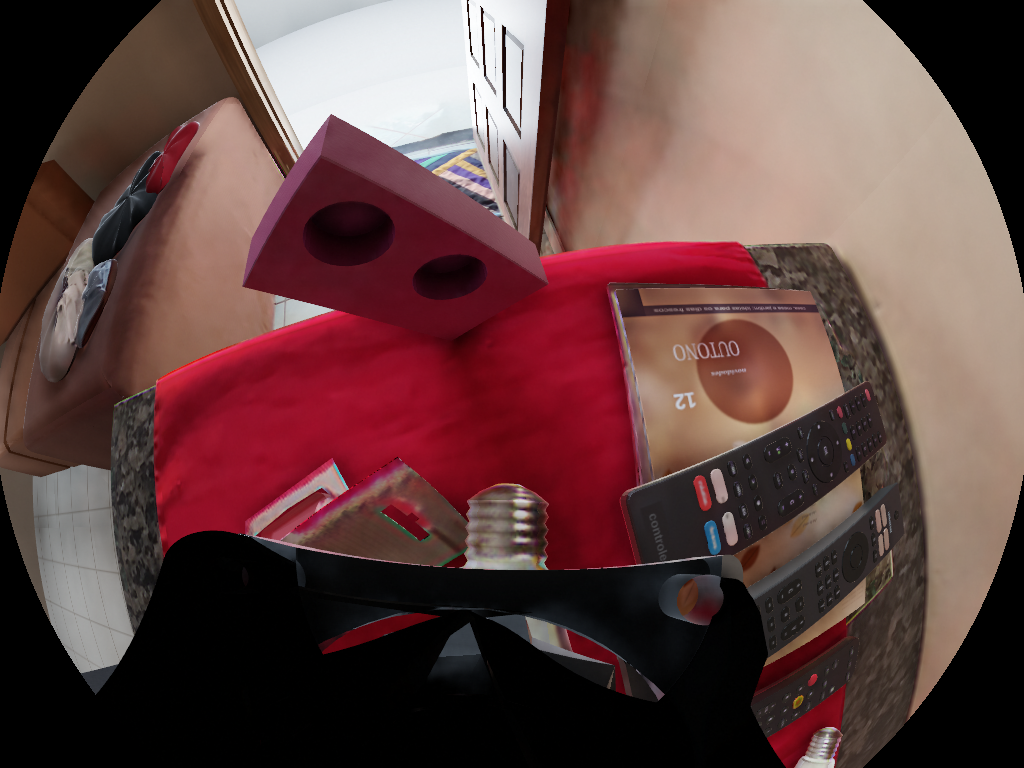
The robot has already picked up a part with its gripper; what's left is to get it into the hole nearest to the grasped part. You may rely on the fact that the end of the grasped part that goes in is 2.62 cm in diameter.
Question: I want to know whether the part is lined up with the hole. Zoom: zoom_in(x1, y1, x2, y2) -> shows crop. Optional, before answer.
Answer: zoom_in(190, 130, 700, 640)
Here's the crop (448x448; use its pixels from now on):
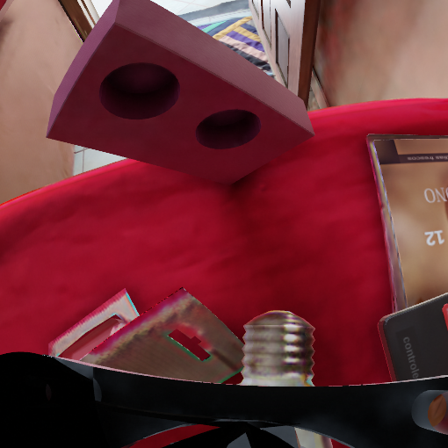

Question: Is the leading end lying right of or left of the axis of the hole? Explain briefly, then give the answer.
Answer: Leading end at (279, 311), hole at (228, 130)
Gap along the axis ≈ 80.8 mm
Pushed straight in, it lands at (239, 128)
Its miss has a component of 11.0 px right
Scale that way ≈ 2.23 px/mm
Offset = 11.0 / 2.23 = 4.9 mm
So: Right

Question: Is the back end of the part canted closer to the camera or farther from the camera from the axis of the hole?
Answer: Closer

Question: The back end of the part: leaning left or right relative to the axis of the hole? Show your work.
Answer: Leading end at (279, 311)
20 mm back along its center line: (277, 365)
If it were straight, that would be at (292, 363)
The difference has a component of 14.3 px left
At about 2.76 px/mm, that's 14.3 / 2.76 = 5.2 mm
Its back end leans asin(5.2 / 20) = 15° that way, so its leading end points right
So: Left

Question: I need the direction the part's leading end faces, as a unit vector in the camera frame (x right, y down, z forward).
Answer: [0.03, -0.92, 0.39]

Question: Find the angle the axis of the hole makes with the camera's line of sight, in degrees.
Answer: 55

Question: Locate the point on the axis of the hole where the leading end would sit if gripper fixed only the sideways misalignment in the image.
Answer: (266, 314)
